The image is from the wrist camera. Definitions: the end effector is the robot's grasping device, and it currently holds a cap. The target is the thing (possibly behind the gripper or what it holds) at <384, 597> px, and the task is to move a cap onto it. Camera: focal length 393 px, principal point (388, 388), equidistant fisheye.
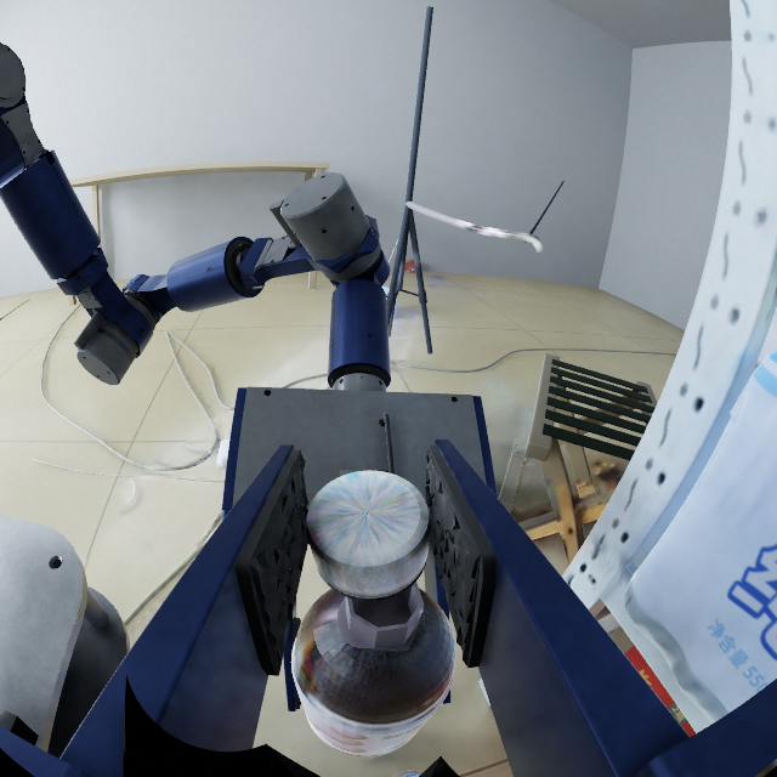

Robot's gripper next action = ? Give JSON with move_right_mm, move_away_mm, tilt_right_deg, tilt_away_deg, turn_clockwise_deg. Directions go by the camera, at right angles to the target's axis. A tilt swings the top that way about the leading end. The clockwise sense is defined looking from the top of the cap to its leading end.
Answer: {"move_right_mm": 6.3, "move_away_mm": 1.5, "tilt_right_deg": 6, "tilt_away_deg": 7, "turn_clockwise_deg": 0}
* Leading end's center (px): (370, 550)
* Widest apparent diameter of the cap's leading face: 113 px
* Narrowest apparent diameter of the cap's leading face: 93 px
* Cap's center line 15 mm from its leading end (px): (367, 520)
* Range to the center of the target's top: 13.7 cm
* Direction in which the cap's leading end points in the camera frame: [0.02, 0.82, 0.57]
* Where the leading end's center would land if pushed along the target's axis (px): (365, 598)
